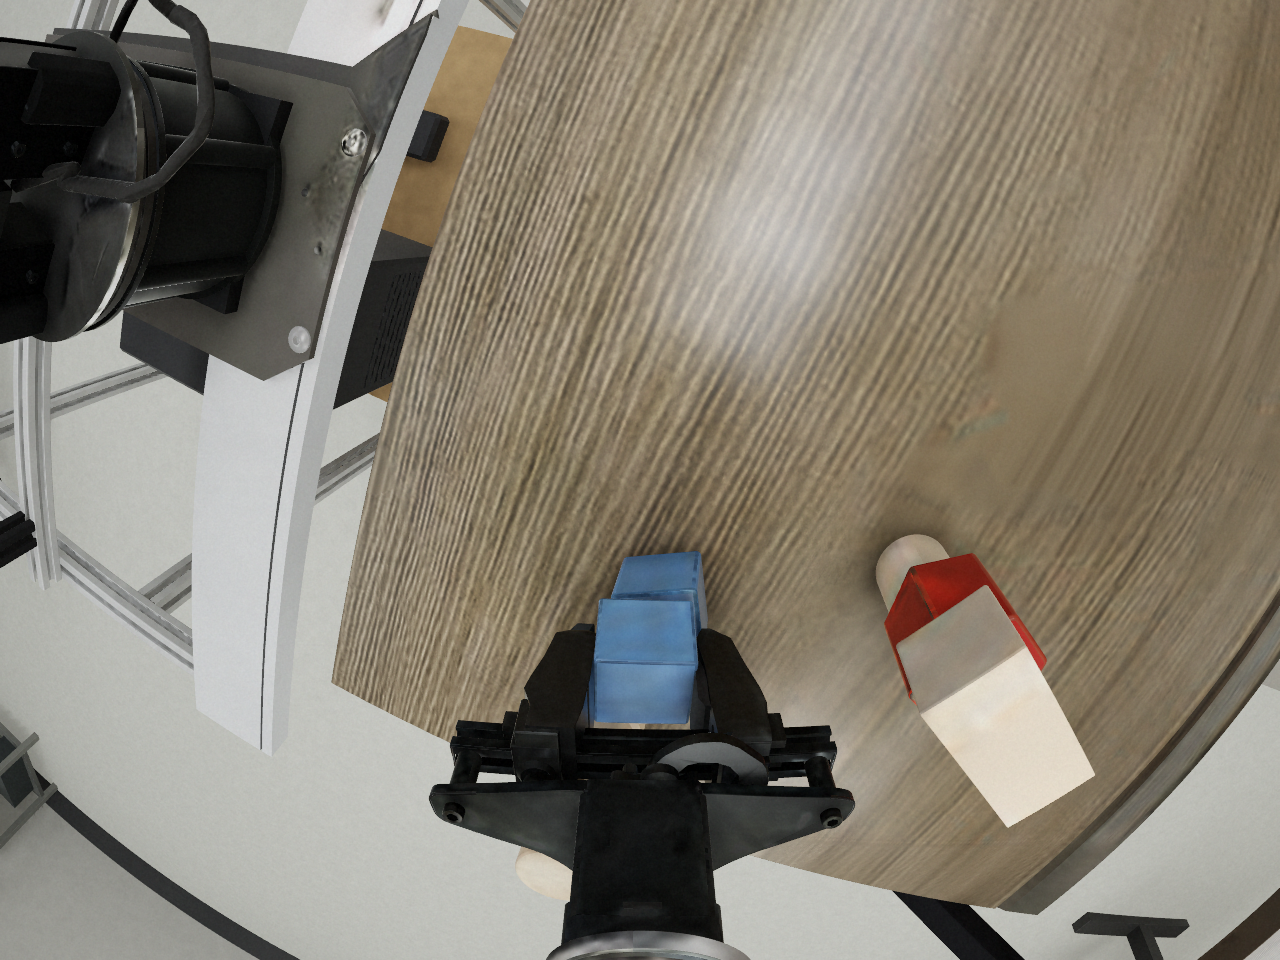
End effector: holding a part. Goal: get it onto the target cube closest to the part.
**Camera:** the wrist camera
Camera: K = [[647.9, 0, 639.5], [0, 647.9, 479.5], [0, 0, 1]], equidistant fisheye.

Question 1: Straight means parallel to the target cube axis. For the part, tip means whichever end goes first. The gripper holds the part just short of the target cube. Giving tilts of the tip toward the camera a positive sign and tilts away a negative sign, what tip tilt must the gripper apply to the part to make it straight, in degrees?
-10.4°

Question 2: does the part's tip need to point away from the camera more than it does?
yes

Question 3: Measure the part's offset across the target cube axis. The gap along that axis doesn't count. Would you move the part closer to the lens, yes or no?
No

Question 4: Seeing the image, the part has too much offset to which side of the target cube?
The left

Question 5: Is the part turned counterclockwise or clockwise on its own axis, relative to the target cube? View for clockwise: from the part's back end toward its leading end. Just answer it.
clockwise

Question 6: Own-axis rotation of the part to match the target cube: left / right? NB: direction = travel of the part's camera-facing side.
left

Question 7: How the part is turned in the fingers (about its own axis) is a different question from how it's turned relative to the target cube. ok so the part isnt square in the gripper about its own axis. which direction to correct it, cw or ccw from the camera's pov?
ccw

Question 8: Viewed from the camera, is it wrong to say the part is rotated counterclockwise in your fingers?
Yes

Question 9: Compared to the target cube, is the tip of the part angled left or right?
Left.

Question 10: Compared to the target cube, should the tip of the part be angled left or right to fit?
Right.

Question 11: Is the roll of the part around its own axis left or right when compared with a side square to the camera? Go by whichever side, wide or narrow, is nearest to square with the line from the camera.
right
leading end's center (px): (644, 631)
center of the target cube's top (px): (658, 631)
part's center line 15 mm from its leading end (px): (643, 666)
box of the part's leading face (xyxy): [598, 596, 693, 663]
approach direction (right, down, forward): [0.13, -0.35, 0.93]
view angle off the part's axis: 45.5 degrees
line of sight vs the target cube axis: 34.3 degrees
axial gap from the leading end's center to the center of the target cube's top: 7.1 mm
